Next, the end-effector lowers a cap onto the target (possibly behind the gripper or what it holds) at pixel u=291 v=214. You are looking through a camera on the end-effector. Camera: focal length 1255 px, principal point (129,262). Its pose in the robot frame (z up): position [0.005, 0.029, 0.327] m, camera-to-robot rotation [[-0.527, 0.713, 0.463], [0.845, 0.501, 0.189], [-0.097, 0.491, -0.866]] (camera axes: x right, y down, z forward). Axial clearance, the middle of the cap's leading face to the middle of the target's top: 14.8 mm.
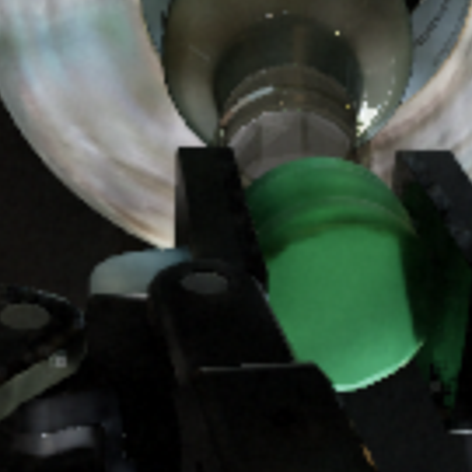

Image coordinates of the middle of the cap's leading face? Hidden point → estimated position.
(312,242)
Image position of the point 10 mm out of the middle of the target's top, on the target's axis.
(292,247)
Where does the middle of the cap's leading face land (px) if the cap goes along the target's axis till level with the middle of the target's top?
(309,193)
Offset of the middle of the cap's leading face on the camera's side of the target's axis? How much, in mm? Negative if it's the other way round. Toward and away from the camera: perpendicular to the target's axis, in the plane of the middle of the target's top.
3
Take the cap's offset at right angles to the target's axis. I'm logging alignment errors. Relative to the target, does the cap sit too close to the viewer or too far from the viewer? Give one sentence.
It sits too close to the viewer.
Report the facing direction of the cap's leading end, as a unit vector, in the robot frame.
[0.10, -0.10, -0.99]
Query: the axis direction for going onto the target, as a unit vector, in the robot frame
[0.00, 0.00, -1.00]
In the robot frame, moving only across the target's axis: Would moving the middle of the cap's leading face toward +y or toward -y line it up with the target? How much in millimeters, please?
0 mm
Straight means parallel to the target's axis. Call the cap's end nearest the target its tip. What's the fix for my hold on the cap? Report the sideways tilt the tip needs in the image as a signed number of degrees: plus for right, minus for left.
8.1°
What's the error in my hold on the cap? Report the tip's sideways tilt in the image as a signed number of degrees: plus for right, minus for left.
-8.1°
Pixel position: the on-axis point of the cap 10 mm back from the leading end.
(325,277)
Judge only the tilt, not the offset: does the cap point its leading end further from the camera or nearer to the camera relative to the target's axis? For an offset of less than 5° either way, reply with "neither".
neither
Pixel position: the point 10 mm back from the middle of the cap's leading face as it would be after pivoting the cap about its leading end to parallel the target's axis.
(314,279)
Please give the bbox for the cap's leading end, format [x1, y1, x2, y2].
[219, 155, 405, 322]
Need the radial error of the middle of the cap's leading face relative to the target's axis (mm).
4
